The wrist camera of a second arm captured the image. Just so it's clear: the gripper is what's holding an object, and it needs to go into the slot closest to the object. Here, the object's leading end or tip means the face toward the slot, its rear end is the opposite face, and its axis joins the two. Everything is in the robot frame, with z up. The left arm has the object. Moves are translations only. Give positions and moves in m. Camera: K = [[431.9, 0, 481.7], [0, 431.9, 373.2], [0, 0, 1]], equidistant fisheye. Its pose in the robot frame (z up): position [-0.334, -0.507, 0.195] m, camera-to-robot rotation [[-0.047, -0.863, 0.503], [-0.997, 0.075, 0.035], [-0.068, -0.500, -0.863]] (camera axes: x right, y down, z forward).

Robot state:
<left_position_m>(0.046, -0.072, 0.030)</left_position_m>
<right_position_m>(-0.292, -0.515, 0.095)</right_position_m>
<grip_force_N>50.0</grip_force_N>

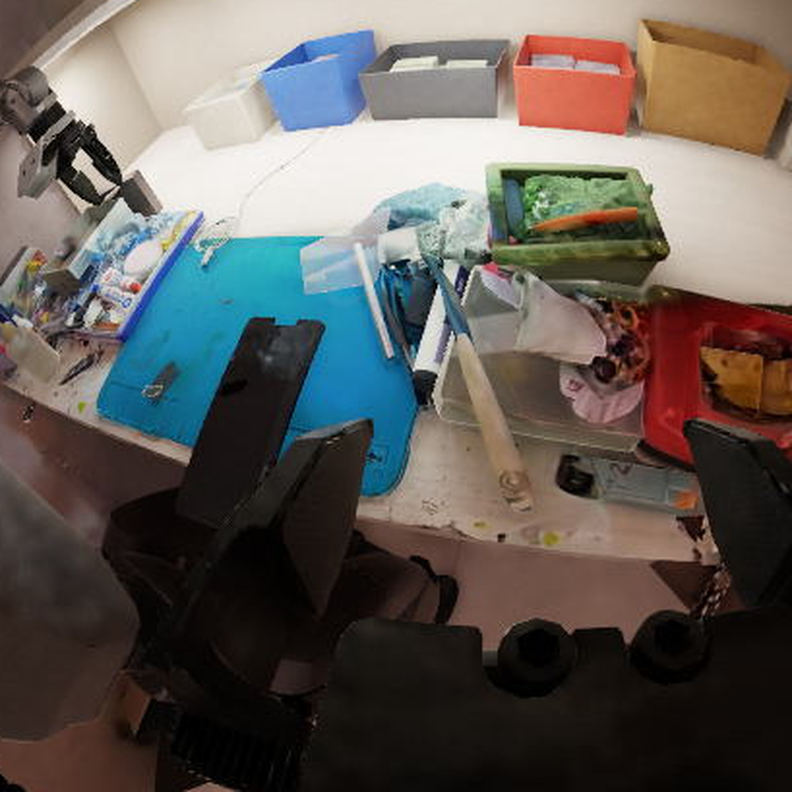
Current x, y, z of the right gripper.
(-0.292, -0.515, 0.095)
